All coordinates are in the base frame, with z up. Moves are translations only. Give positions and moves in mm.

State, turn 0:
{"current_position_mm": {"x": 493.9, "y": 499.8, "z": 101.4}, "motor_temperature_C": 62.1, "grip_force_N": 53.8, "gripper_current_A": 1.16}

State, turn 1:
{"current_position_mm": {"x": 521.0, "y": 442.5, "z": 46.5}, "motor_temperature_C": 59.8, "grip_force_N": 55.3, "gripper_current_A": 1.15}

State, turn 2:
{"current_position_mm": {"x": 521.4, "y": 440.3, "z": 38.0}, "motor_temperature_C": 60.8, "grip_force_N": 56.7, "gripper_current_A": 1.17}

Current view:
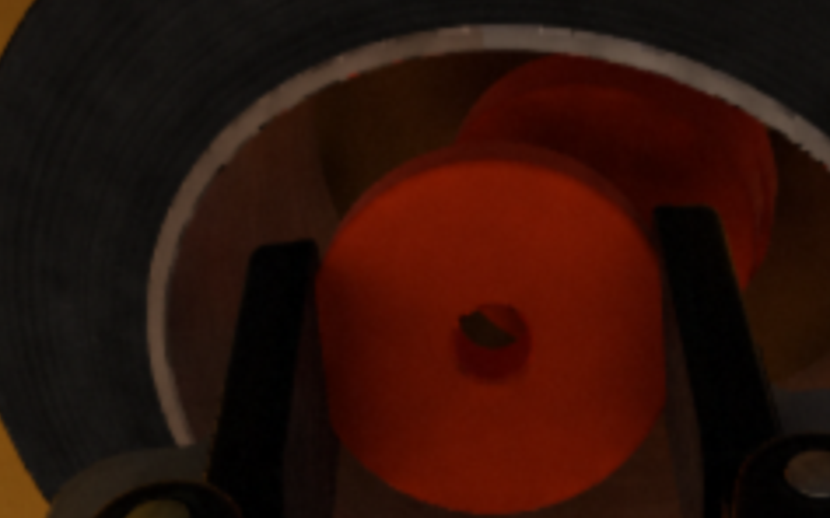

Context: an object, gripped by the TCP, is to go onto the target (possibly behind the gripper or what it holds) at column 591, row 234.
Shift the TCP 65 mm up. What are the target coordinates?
{"x": 521.4, "y": 440.3, "z": 103.0}

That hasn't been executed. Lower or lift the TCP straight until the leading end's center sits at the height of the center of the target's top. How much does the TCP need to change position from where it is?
{"x": 0.0, "y": 0.0, "z": -16.4}
